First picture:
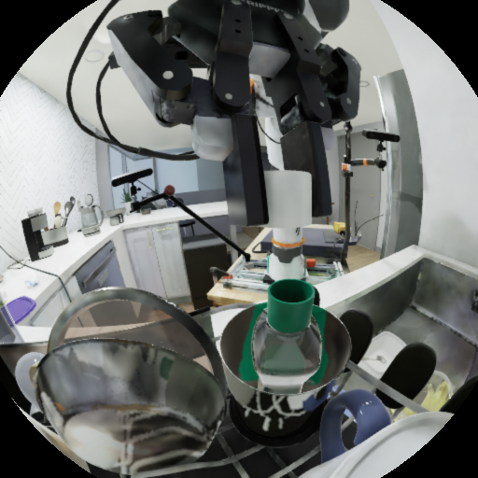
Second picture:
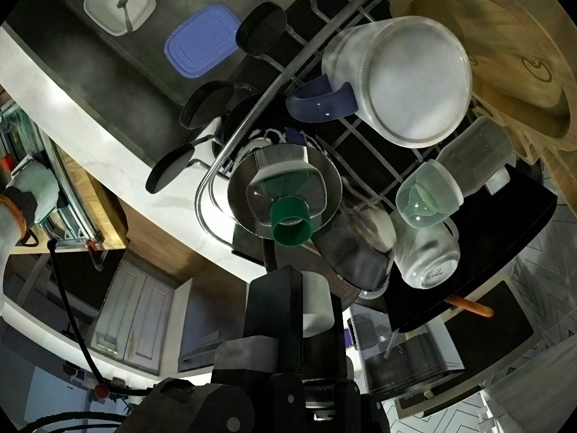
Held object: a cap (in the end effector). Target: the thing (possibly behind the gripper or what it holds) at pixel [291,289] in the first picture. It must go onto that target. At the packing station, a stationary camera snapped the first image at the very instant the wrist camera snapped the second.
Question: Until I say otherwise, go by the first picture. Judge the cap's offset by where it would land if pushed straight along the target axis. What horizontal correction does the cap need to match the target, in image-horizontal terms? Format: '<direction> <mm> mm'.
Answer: right 5.1 mm
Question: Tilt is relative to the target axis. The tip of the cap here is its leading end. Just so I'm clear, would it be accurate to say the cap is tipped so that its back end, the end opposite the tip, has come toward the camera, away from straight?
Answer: No
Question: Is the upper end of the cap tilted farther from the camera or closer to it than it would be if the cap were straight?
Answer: farther
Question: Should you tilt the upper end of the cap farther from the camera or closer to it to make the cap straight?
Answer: closer
